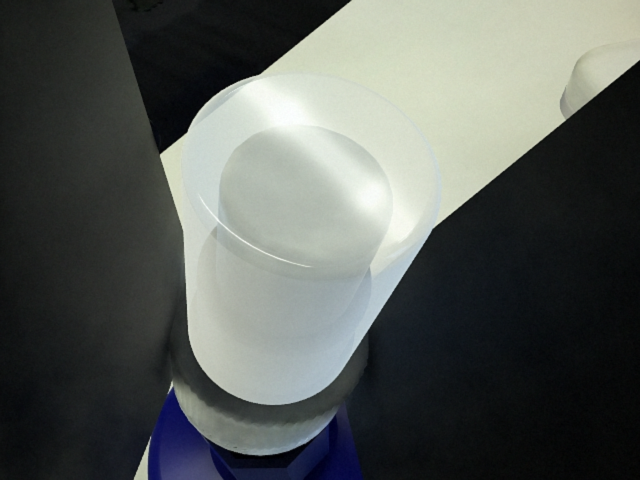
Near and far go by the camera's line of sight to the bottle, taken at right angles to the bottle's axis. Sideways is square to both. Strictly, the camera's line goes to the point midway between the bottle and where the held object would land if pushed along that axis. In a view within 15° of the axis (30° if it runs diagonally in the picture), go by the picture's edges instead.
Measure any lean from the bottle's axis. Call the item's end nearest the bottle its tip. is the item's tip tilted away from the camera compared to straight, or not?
yes

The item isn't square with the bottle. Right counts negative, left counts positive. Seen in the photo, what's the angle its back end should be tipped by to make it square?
10°

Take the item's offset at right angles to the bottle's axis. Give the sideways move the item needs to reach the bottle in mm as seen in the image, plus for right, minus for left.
-2.0 mm

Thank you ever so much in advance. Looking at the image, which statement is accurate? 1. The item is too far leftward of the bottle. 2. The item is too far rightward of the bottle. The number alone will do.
2

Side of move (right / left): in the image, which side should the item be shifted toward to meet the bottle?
Left

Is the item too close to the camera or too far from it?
Too far

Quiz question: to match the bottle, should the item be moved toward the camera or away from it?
Toward it

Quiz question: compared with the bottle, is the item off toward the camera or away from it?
Away from it
